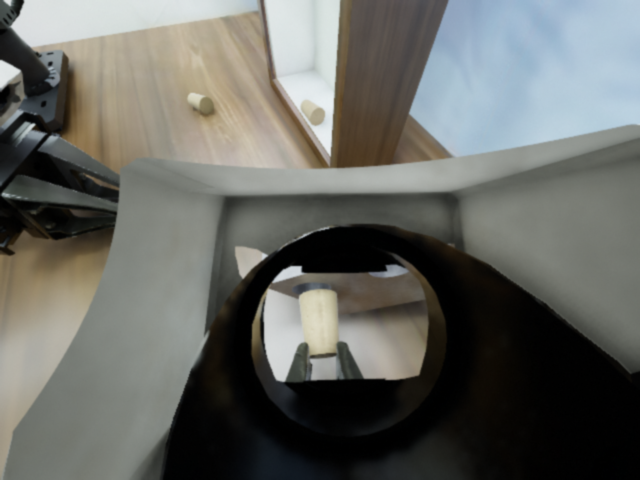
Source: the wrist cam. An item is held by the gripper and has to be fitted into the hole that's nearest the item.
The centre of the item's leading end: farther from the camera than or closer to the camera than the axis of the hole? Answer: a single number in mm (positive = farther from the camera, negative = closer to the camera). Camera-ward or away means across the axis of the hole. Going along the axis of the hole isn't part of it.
1.8

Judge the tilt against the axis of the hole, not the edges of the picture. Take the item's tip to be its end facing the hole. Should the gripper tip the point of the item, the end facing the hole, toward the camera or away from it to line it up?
Toward the camera

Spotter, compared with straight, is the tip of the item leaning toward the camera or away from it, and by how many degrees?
Away from the camera, 4°

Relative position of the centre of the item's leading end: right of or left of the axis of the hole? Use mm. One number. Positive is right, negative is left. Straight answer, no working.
3.4

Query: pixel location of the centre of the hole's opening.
(311, 289)

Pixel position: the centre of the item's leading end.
(317, 296)

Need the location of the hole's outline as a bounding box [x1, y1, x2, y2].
[291, 282, 331, 295]

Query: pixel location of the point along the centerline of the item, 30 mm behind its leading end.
(322, 355)

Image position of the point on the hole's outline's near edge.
(310, 282)

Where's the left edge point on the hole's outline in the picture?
(291, 290)

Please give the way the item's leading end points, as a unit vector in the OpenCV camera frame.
[-0.08, -0.84, 0.54]

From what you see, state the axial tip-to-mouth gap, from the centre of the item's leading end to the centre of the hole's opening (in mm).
3.5 mm

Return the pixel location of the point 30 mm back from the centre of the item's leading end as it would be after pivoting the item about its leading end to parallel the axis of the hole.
(321, 355)

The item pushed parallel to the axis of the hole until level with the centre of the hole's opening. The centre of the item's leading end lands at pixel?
(317, 289)
